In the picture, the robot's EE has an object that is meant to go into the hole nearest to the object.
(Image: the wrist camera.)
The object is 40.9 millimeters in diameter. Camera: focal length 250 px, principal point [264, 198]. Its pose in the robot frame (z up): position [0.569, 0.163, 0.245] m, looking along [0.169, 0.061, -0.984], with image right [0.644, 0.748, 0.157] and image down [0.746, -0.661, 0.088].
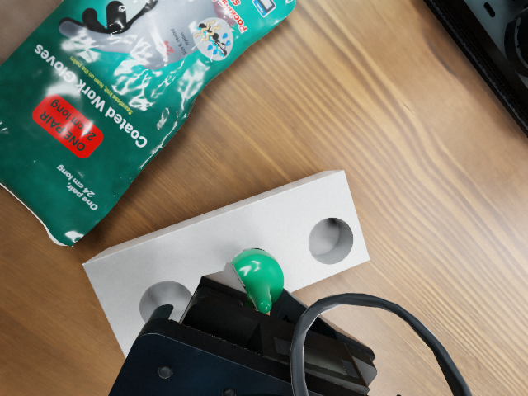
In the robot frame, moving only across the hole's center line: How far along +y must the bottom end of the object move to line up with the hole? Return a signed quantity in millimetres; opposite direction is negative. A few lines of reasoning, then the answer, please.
Move right ≈ -0.2 mm, along [0.42, 0.91, 0.00]
Move to the far side ≈ 6.1 mm, along [0.91, -0.42, 0.00]
y: -0.2 × 0.91 + 6.1 × -0.42 = -2.7 mm
=> -2.7

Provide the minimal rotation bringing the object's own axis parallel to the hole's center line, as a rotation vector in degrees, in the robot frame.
[1, 1, 0]

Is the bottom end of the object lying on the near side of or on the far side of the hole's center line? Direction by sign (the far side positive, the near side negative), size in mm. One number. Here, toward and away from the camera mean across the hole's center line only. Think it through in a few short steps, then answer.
Leading end at [253, 276], hole at [252, 272]
Gap along the axis ≈ 22.6 mm
Pushed straight in, it lands at [250, 265]
Its miss has a component of 7.0 px to the near side
Scale that way ≈ 1.15 px/mm
Offset = 7.0 / 1.15 = 6.1 mm
=> -6.1

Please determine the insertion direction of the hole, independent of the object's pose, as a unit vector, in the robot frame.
[0.00, 0.00, -1.00]

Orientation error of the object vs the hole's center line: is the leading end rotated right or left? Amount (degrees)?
1° left

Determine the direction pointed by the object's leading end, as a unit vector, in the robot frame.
[0.02, -0.02, -1.00]
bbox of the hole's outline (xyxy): [227, 248, 276, 296]
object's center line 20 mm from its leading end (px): [257, 287]
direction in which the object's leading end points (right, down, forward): [-0.16, -0.06, 0.98]
